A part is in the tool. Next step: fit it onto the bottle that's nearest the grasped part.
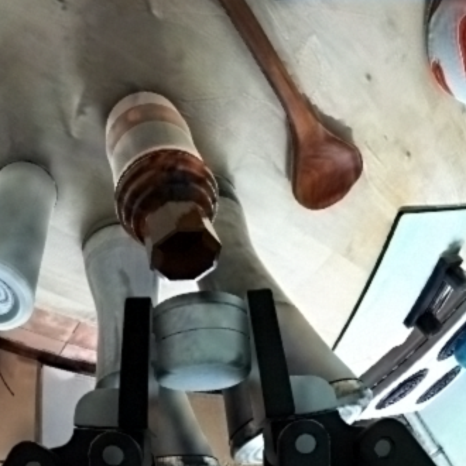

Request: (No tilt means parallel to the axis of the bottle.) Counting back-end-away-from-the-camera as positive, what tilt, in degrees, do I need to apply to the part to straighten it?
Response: -11 degrees

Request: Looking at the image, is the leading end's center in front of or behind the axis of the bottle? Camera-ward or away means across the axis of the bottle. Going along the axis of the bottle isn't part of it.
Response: behind

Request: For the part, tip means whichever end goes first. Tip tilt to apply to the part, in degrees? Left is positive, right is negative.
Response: +13°

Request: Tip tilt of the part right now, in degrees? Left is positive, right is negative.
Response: -13°

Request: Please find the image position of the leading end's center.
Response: (199, 315)

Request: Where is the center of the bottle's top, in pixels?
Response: (186, 257)

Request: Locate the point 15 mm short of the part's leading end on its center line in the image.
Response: (202, 362)

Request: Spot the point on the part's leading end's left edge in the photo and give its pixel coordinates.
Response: (151, 320)

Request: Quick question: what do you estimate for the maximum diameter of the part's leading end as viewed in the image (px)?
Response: 99 px

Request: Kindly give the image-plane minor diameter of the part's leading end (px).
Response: 45 px

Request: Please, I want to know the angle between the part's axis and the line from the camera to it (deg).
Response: 63 degrees

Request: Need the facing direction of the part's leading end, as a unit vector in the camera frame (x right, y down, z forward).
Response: [-0.06, -0.72, 0.69]

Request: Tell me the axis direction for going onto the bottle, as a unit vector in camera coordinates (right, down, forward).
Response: [-0.25, -0.52, 0.81]

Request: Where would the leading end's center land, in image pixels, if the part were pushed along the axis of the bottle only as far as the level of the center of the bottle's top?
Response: (186, 276)
